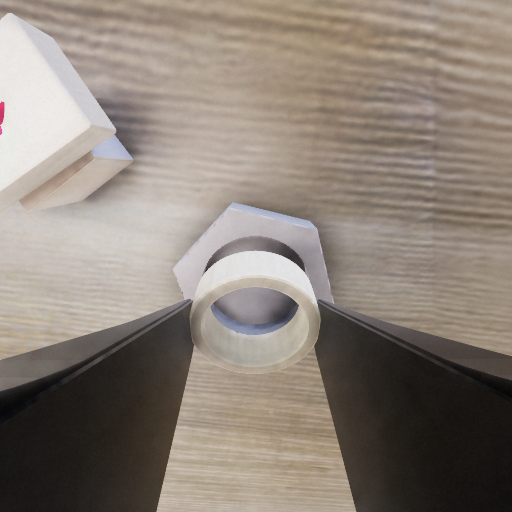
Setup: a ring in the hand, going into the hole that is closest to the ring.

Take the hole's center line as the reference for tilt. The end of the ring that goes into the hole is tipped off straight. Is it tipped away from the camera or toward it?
toward
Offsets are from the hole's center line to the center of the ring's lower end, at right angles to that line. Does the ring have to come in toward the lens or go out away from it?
out
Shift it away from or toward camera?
Away
